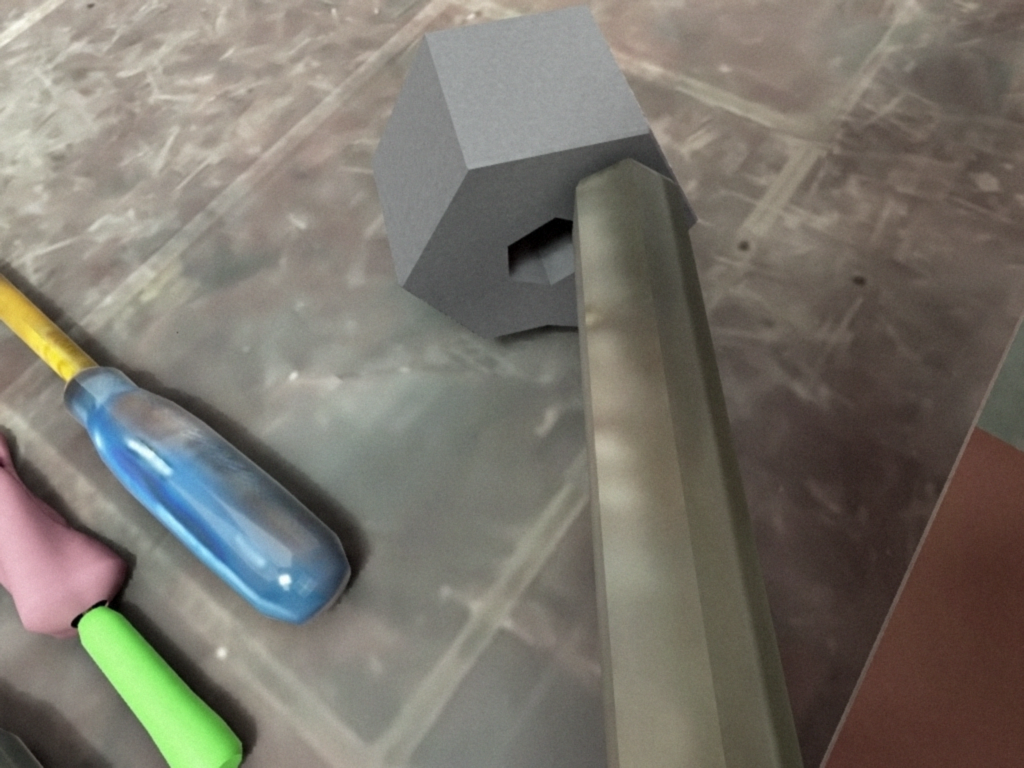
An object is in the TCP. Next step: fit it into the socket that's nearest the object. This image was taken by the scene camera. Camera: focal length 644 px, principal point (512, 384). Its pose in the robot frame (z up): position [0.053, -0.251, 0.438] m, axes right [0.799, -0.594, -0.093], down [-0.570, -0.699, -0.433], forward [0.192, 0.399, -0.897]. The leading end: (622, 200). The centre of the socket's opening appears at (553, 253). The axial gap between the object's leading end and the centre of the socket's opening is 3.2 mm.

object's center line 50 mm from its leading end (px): (652, 415)
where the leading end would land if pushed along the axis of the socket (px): (616, 188)
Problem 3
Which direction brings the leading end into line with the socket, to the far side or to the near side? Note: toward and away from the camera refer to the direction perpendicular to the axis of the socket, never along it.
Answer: far side
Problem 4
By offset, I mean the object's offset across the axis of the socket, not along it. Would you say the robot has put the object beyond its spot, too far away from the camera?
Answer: No
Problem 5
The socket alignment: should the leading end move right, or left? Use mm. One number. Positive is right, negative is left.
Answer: -17.1
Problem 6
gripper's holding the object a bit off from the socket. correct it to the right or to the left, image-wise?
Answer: to the left
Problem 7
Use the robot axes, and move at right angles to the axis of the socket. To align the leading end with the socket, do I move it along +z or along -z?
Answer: -z
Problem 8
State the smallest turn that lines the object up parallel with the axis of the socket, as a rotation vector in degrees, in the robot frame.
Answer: [9, -3, 14]
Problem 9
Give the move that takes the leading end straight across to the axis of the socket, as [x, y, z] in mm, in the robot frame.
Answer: [-12.8, 5.1, -15.3]
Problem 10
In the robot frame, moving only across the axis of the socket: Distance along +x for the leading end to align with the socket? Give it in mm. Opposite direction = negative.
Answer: -12.8
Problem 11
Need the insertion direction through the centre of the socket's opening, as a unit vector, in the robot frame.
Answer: [0.37, 0.93, 0.00]
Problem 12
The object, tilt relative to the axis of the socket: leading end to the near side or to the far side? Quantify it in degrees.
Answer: far side, 13°
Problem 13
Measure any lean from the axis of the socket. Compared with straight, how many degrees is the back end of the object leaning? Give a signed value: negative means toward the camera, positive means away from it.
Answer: -13°
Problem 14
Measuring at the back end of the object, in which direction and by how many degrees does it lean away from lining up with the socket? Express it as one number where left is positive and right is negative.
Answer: +11°
